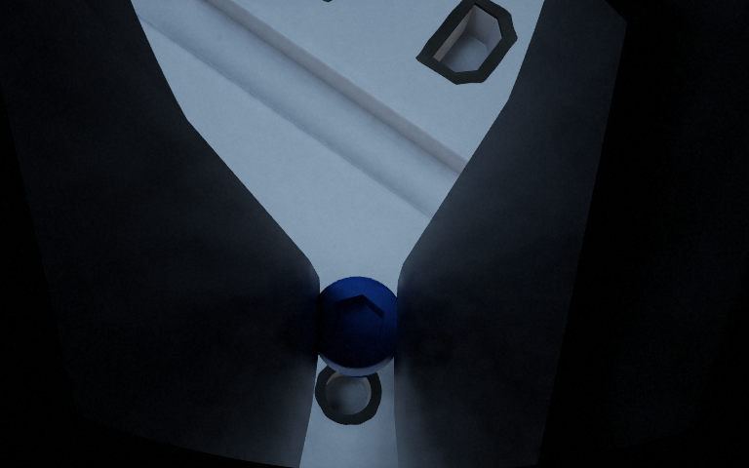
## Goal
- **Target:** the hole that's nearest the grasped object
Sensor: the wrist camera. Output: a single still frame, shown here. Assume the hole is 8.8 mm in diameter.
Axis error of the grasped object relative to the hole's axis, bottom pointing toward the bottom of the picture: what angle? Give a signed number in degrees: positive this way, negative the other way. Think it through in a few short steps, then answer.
Bottom at [358, 353]
20 mm back along its center line: [357, 332]
If it were straight, that would be at [372, 328]
The difference has a component of 3.8 px toward the bottom of the picture
At about 6.76 px/mm, that's 3.8 / 6.76 = 0.6 mm
Its top leans asin(0.6 / 20) = 2° that way, so its bottom points toward the top of the picture
Answer: -2

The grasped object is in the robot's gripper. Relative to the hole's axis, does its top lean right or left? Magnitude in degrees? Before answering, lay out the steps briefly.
Bottom at [358, 353]
20 mm back along its center line: [357, 332]
If it were straight, that would be at [372, 328]
The difference has a component of 14.6 px left
At about 6.83 px/mm, that's 14.6 / 6.83 = 2.1 mm
Its top leans asin(2.1 / 20) = 6° that way, so its bottom points right
Answer: left, 6 deg

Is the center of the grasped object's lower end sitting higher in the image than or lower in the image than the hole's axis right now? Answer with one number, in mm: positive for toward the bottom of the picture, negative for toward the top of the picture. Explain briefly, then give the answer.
Bottom at [358, 353], hole at [348, 390]
Gap along the axis ≈ 18.5 mm
Pushed straight in, it lands at [349, 371]
Its miss has a component of 19.4 px toward the top of the picture
Scale that way ≈ 5.28 px/mm
Offset = 19.4 / 5.28 = 3.7 mm
Answer: -3.7
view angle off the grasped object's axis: 9 deg
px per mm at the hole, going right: 5.3
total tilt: 6 deg
